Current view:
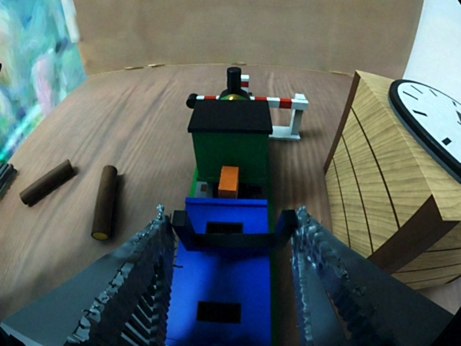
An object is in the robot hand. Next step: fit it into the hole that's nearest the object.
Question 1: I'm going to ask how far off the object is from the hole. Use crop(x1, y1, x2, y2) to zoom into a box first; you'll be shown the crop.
crop(180, 170, 310, 300)
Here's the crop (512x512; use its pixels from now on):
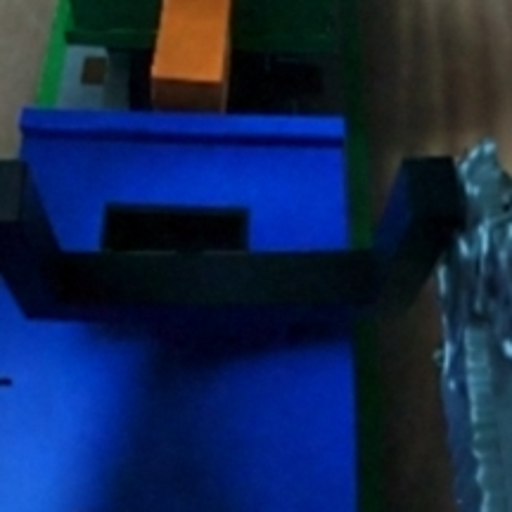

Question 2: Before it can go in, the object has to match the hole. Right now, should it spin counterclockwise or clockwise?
clockwise

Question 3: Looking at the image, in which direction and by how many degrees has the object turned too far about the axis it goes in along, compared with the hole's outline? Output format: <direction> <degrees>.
counterclockwise 2

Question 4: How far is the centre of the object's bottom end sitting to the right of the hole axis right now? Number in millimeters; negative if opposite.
6.1

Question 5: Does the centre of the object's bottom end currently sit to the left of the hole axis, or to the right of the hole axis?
Right

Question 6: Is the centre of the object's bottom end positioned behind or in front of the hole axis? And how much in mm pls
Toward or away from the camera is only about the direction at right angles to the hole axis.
In front, 15.1 mm

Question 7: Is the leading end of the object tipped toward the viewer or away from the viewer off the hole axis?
Away

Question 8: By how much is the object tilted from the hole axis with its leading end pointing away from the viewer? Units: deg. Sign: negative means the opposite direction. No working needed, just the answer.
4
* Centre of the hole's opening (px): x=174, y=237
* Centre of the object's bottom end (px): x=216, y=317
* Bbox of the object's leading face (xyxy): [151, 294, 281, 340]
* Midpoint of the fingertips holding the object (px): x=215, y=228
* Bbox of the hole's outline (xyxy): [104, 207, 243, 266]
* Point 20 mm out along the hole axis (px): x=170, y=171
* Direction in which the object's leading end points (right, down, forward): [0.02, 0.62, 0.79]
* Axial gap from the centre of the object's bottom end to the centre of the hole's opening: 1.7 mm
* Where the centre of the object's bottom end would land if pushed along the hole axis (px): x=216, y=322
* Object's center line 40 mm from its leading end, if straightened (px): x=218, y=180
